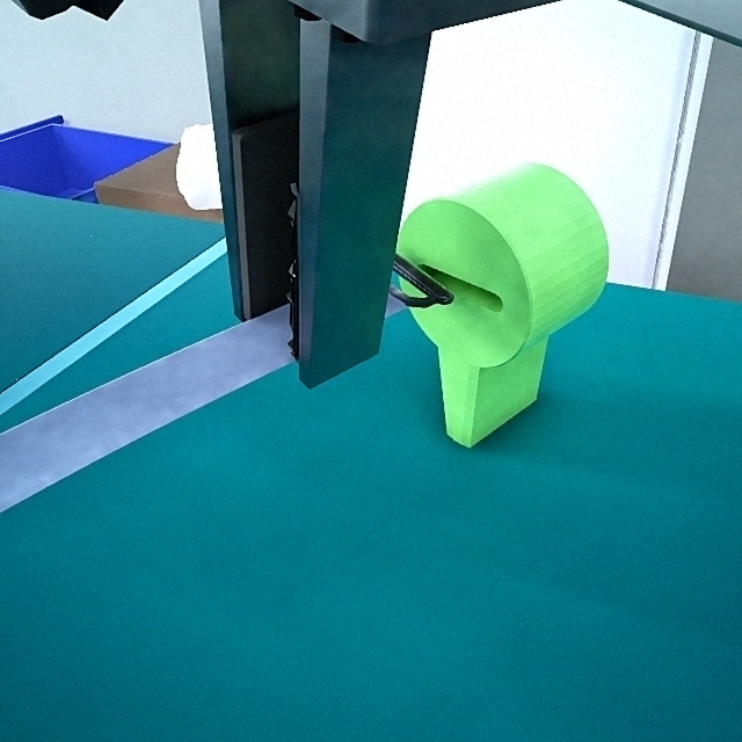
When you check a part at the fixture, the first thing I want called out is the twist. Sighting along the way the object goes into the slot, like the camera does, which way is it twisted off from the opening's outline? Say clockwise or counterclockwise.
clockwise

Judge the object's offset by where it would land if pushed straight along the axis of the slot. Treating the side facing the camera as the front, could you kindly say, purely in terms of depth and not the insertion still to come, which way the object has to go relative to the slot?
Toward the front

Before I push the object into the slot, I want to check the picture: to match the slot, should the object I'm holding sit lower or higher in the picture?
lower

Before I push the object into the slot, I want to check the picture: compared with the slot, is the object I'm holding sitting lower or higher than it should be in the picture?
higher
